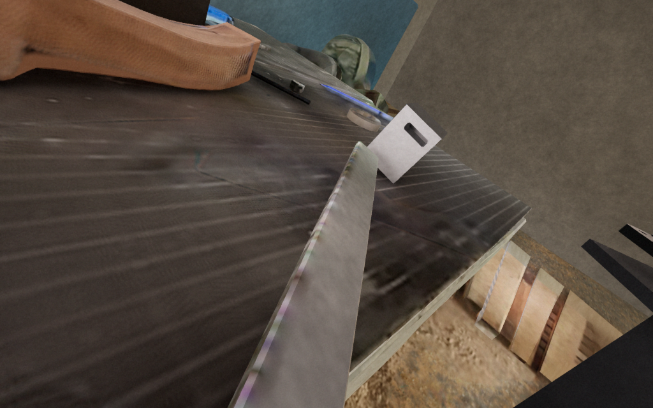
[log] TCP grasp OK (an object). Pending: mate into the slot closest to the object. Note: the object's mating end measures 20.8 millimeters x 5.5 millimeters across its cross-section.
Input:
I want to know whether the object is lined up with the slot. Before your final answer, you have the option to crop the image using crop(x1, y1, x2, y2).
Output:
crop(260, 50, 450, 240)
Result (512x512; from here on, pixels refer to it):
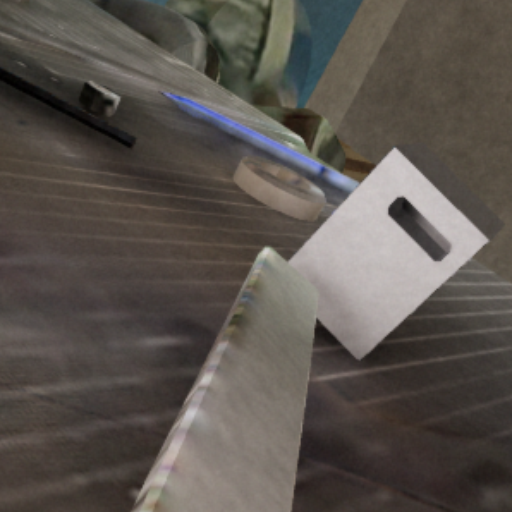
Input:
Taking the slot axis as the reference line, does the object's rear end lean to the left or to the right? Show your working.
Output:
Leading end at (289, 274)
50 mm back along its center line: (274, 325)
If it were straight, that would be at (222, 306)
The difference has a component of 50.8 px to the right
At about 4.06 px/mm, that's 50.8 / 4.06 = 12.5 mm
Its rear end leans asin(12.5 / 50) = 14° that way, so its leading end points to the left
=> right
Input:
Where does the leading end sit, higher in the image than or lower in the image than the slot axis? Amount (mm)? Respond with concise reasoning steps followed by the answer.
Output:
Leading end at (289, 274), slot at (419, 229)
Gap along the axis ≈ 24.1 mm
Pushed straight in, it lands at (313, 262)
Its miss has a component of 39.2 px toward the bottom of the picture
Scale that way ≈ 3.39 px/mm
Offset = 39.2 / 3.39 = 11.6 mm
=> 11.6 mm lower
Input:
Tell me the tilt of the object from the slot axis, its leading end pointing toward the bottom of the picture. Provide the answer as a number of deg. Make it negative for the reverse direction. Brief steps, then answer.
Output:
Leading end at (289, 274)
50 mm back along its center line: (274, 325)
If it were straight, that would be at (222, 306)
The difference has a component of 16.0 px toward the bottom of the picture
At about 4.24 px/mm, that's 16.0 / 4.24 = 3.8 mm
Its rear end leans asin(3.8 / 50) = 4° that way, so its leading end points toward the top of the picture
=> -4
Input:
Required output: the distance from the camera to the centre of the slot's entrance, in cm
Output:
25.9 cm
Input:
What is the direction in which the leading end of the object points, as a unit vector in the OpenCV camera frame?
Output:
[0.18, -0.39, 0.90]
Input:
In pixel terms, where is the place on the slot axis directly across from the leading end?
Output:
(402, 238)
